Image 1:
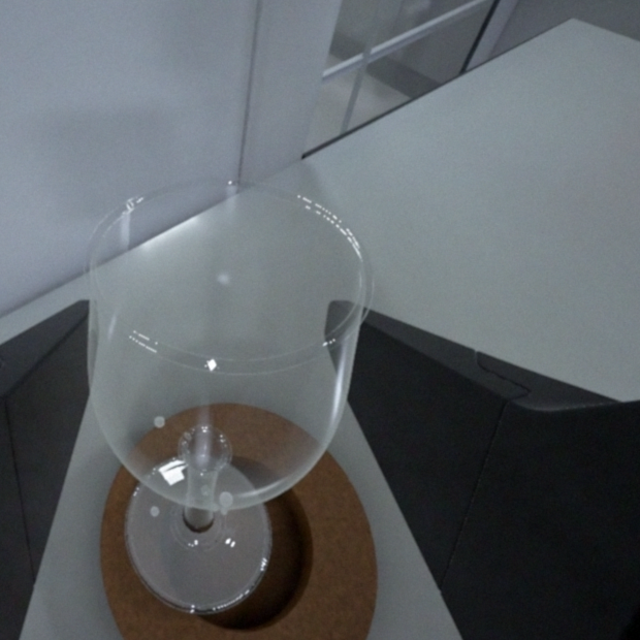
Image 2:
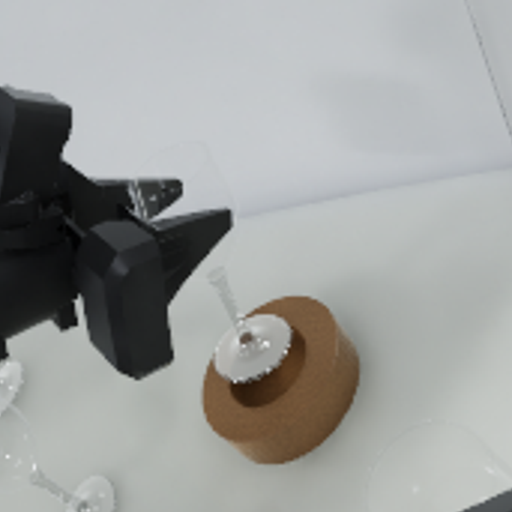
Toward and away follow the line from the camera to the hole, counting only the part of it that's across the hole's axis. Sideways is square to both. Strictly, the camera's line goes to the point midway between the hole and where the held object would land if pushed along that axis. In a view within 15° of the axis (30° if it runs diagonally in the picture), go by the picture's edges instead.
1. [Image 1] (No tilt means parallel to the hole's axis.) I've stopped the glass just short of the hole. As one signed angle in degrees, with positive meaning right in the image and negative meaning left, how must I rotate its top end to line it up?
-2°
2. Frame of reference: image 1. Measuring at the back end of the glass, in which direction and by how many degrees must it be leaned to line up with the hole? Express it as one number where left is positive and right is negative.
+2°
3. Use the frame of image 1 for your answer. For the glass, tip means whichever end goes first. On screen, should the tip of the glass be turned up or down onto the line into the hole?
up
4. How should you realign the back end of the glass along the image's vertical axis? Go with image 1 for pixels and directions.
Tilt it down
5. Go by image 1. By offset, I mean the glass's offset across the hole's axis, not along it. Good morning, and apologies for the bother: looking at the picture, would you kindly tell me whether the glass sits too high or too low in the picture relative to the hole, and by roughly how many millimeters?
Too high, by 2.6 mm
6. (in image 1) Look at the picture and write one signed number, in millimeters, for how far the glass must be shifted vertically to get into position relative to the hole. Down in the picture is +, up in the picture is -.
+2.6 mm
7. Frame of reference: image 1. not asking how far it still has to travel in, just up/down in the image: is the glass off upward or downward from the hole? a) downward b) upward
b
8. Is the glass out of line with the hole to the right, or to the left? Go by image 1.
left
